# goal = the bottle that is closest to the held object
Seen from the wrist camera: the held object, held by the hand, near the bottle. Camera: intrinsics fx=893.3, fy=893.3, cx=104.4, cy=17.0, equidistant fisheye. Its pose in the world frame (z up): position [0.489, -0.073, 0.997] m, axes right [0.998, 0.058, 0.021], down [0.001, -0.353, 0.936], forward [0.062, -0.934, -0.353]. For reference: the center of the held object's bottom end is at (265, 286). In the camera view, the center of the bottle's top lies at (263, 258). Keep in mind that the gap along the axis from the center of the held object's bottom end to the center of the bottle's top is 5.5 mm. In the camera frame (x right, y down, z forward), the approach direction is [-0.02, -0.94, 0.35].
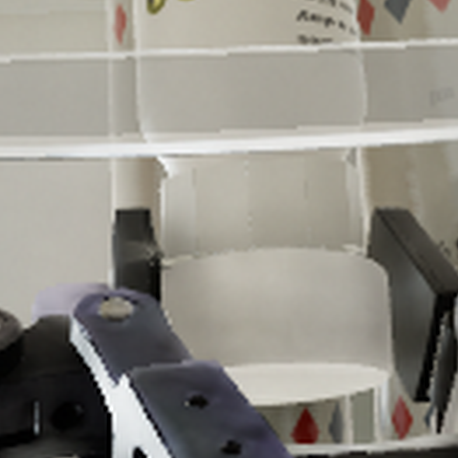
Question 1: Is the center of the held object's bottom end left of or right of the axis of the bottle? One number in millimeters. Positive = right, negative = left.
0.1
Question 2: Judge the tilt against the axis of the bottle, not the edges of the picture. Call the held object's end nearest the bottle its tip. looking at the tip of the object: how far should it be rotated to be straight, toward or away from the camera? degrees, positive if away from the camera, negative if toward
-13°
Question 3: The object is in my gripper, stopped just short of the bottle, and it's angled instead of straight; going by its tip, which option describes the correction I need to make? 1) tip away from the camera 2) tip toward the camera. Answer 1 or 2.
2
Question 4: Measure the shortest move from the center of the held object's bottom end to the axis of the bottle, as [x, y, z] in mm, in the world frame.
[0.9, -4.3, 0.0]
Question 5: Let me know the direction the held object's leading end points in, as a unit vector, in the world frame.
[0.06, -0.22, -0.97]
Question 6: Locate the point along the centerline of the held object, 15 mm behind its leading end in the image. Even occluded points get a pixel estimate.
(268, 367)
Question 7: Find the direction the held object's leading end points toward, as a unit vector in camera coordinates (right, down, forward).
[0.03, -0.83, 0.55]
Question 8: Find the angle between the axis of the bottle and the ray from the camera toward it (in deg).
85°
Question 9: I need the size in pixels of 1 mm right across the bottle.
5.3
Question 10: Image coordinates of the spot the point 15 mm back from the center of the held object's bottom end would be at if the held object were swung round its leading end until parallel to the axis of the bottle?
(269, 368)
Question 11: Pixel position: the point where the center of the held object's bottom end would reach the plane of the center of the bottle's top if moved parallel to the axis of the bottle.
(263, 256)
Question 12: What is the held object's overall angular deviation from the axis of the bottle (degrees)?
13°
